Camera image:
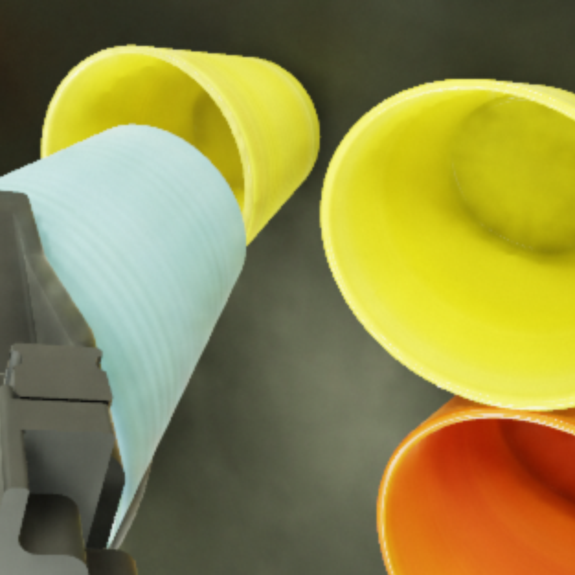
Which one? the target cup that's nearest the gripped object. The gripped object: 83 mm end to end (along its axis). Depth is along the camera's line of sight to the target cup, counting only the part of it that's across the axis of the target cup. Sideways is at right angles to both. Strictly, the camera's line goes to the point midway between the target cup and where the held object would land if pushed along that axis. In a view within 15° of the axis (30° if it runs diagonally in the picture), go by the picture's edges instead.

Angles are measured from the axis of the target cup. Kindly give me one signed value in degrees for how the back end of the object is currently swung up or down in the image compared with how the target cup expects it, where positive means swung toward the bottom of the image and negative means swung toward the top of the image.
+13°
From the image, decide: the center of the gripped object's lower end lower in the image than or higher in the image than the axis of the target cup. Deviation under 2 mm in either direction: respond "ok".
Lower
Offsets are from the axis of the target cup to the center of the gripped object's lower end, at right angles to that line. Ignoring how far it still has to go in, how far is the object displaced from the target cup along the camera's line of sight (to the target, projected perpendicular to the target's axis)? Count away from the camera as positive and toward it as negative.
-12 mm
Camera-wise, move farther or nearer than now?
Farther
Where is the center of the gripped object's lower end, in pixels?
[159, 211]
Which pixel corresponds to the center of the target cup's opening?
[136, 170]
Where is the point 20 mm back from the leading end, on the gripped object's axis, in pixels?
[121, 247]
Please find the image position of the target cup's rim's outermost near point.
[231, 128]
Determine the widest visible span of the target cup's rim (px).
242
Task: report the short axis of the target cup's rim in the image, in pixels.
189
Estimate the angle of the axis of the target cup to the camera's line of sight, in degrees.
36
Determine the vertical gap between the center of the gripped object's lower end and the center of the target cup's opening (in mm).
14
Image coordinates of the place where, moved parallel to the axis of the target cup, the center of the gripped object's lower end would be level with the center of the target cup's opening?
[183, 200]
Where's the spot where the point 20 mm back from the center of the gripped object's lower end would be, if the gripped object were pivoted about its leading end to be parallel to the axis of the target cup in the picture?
[119, 230]
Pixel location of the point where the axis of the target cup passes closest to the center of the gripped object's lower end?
[110, 180]
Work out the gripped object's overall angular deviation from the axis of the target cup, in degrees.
14
